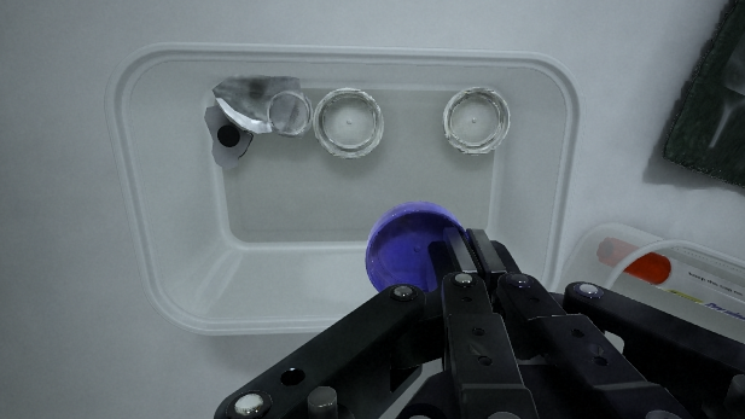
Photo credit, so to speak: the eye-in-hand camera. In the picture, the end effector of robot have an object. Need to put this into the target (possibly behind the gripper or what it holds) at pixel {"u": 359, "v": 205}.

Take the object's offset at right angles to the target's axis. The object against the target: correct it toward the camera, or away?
toward the camera
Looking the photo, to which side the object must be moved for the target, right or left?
Left
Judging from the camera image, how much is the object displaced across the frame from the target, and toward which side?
20.5 mm toward the right
